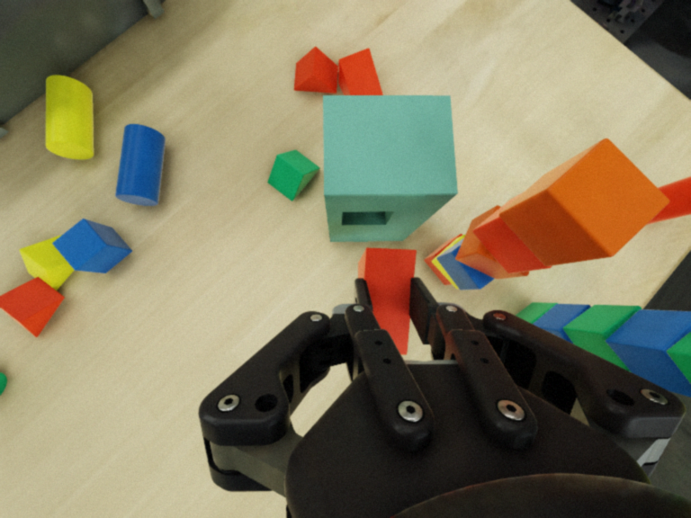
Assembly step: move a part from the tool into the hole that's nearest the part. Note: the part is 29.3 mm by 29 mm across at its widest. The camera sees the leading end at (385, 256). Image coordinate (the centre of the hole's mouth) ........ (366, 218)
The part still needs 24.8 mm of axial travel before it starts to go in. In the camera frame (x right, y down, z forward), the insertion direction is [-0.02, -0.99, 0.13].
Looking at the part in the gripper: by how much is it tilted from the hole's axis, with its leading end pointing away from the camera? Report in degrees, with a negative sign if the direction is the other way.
11

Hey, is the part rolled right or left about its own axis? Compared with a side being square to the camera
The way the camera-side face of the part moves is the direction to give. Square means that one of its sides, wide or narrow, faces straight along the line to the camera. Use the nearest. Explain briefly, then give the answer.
Across its leading end, its midline runs from (361, 255) to (408, 257)
Square to the camera, that would run from (361, 257) to (409, 255)
So it's rolled about 16° right
So: Right

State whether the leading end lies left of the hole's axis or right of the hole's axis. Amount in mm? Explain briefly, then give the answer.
Leading end at (385, 256), hole at (366, 218)
Gap along the axis ≈ 24.8 mm
Pushed straight in, it lands at (383, 217)
Its miss has a component of 17.6 px right
Scale that way ≈ 1.59 px/mm
Offset = 17.6 / 1.59 = 11.1 mm
So: Right, 11.1 mm

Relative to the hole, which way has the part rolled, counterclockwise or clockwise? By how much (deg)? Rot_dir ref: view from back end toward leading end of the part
Clockwise, 6°

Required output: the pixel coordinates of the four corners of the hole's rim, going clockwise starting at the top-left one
(342, 212), (394, 211), (385, 224), (341, 225)

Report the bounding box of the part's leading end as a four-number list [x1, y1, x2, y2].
[357, 247, 416, 264]

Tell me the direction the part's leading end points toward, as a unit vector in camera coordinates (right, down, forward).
[0.00, -0.95, 0.32]

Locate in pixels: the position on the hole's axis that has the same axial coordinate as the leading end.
(367, 257)
